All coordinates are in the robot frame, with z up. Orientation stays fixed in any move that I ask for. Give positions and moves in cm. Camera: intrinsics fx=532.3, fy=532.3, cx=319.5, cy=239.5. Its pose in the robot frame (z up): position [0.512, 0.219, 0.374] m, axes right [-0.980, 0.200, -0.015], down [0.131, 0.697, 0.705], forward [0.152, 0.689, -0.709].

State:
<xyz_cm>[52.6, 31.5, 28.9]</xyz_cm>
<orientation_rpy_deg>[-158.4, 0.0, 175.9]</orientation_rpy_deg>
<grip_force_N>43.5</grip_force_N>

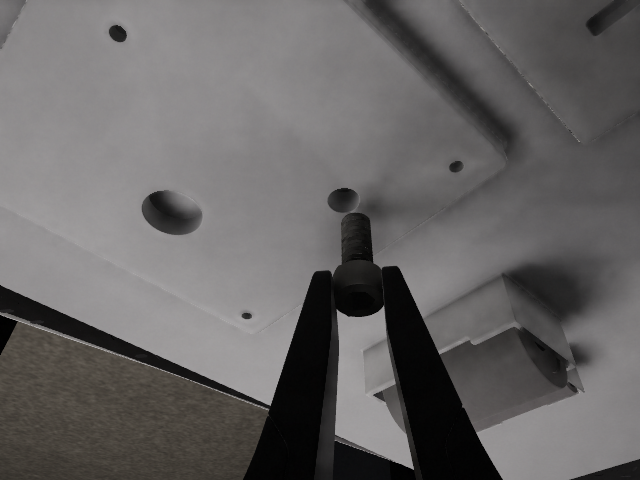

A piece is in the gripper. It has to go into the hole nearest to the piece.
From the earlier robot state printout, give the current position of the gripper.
[52.6, 31.5, 28.9]

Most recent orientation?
[-158.4, 0.0, 175.9]

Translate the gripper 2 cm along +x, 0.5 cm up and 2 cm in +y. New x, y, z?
[54.6, 33.5, 29.4]
